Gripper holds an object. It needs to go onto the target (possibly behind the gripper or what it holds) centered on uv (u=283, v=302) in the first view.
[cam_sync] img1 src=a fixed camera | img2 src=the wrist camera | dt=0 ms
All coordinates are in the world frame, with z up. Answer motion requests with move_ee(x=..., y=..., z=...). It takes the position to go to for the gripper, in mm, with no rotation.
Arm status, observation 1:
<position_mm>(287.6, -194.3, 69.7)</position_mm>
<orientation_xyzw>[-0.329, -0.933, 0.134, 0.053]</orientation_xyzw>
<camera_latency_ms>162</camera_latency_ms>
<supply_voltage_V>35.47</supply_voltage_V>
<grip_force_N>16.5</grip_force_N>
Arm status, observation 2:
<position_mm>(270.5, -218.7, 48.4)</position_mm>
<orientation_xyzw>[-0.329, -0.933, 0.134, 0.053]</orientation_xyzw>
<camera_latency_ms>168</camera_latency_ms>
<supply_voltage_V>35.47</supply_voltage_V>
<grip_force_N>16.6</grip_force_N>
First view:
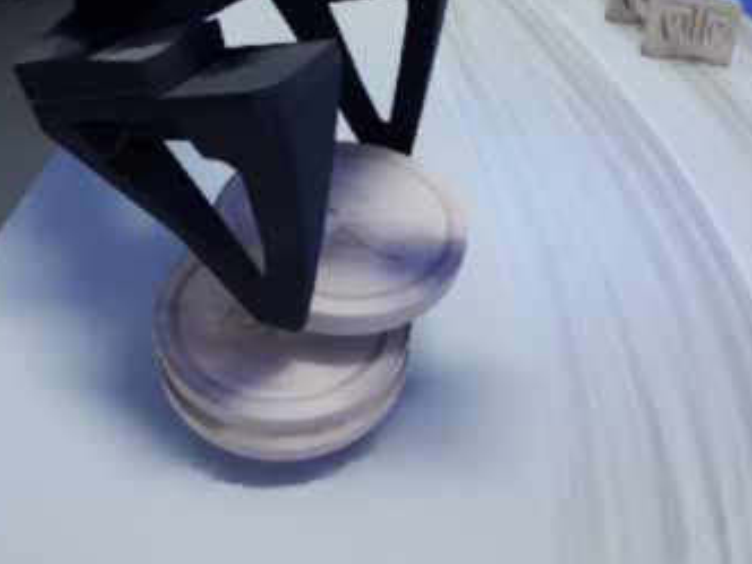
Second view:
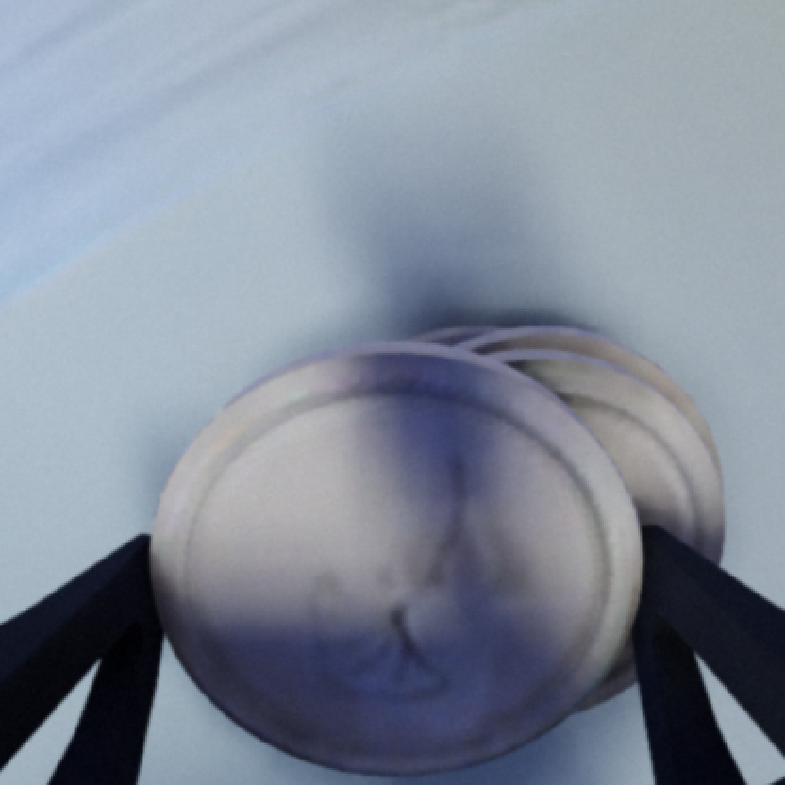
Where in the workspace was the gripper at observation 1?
(287.6, -194.3, 69.7)
